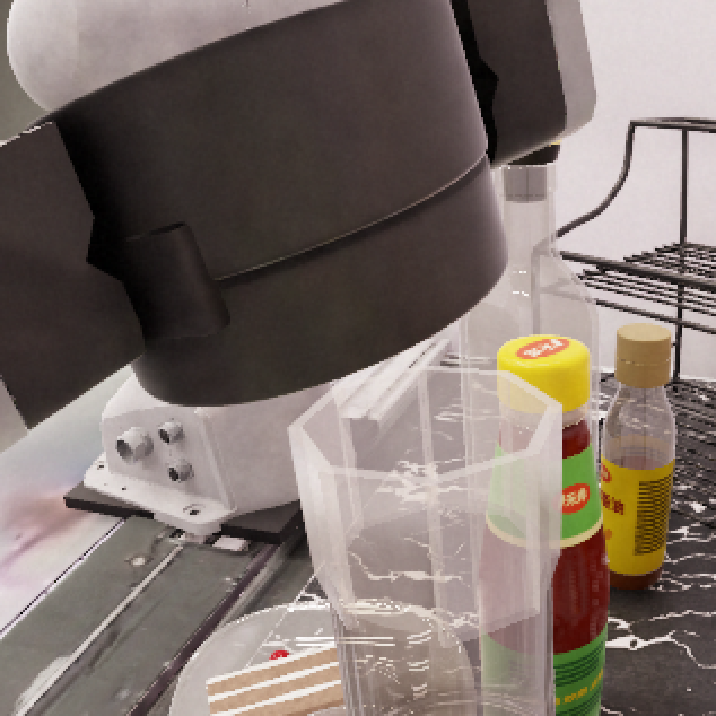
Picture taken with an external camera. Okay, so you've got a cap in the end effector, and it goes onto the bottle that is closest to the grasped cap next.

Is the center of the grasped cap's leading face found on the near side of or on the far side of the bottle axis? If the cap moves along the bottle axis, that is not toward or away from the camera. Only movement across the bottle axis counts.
Near side
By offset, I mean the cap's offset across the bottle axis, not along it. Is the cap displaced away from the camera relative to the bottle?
No
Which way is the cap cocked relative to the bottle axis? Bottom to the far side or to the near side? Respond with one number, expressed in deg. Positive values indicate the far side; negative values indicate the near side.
5
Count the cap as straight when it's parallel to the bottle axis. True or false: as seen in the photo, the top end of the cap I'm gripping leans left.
True
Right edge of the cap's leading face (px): (507, 245)
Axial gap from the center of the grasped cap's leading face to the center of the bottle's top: 16.7 mm
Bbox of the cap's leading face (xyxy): [138, 223, 510, 411]
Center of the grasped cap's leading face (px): (318, 299)
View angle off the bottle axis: 65°
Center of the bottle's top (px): (424, 415)
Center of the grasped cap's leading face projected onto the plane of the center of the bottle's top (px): (342, 471)
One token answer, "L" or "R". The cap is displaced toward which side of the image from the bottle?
L
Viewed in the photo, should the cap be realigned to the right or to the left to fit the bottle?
Right
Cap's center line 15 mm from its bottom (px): (260, 134)
